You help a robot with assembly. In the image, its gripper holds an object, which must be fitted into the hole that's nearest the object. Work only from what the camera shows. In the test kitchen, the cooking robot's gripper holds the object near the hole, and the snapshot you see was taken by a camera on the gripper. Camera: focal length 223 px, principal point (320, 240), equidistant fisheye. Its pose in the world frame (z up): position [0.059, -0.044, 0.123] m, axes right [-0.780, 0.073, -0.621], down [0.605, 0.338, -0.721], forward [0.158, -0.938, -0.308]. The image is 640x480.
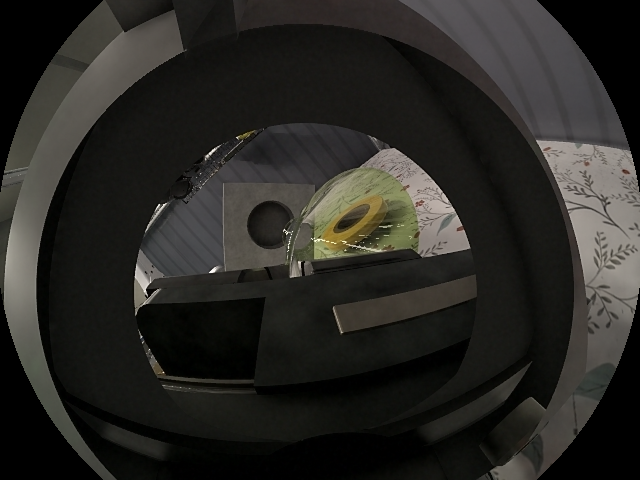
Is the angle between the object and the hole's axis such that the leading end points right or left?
Left
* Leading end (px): (298, 235)
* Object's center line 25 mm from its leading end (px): (314, 240)

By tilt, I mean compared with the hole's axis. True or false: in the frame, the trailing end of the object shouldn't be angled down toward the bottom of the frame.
True

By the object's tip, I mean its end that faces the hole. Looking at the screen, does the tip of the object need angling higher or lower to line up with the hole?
Lower
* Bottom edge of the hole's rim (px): (272, 249)

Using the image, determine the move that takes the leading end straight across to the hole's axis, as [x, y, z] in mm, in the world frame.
[9.9, 3.5, 20.4]

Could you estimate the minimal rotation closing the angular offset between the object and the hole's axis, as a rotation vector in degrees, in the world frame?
[12, 4, -7]
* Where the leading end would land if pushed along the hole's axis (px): (296, 234)
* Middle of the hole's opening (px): (271, 225)
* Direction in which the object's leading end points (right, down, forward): [-0.54, -0.18, 0.82]
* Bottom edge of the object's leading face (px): (298, 253)

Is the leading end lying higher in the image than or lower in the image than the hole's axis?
Lower

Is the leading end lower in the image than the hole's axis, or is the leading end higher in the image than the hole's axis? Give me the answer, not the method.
Lower
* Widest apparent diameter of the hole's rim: 49 px
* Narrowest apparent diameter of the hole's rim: 48 px
